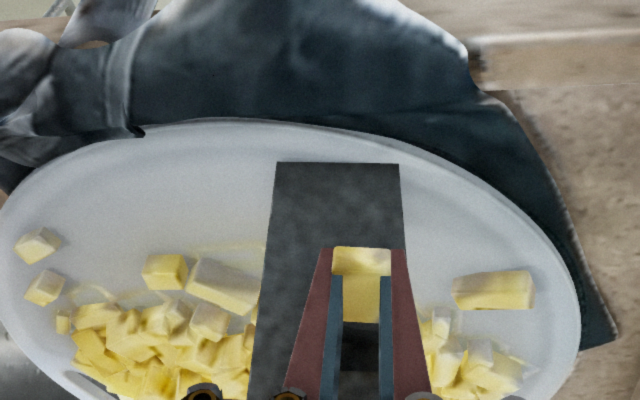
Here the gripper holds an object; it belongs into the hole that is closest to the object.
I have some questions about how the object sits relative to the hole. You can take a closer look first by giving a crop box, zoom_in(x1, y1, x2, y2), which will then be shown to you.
zoom_in(240, 220, 420, 400)
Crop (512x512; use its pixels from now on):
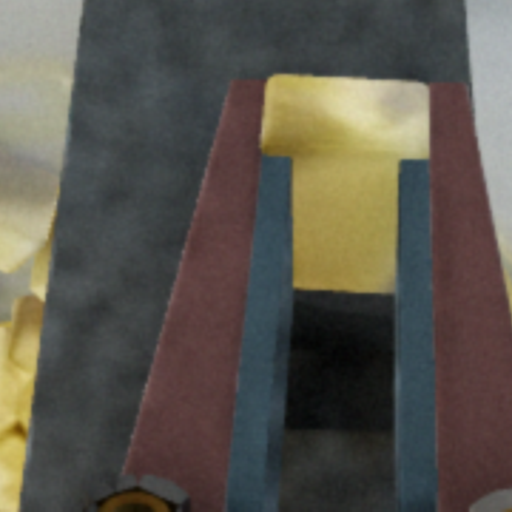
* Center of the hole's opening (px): [333, 358]
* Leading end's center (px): [339, 254]
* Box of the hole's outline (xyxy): [229, 289, 438, 433]
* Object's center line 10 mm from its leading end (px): [343, 182]
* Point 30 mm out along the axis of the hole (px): [343, 187]
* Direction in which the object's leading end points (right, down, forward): [-0.01, 0.86, 0.51]
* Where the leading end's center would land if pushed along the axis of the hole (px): [337, 287]
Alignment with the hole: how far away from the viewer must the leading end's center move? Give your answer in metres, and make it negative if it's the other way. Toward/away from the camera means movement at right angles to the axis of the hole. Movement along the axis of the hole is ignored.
-0.009
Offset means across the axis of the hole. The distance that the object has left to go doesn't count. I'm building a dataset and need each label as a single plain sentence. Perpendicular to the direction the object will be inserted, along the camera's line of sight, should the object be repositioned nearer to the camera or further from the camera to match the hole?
It should be repositioned nearer to the camera.
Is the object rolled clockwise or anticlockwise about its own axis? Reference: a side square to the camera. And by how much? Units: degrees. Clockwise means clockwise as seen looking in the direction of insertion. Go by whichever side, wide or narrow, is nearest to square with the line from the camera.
0°
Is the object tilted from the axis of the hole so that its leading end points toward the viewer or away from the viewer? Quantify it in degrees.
Toward, 14°
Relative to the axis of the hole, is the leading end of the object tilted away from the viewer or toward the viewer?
Toward
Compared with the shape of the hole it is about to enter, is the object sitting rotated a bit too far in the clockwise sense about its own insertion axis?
Yes
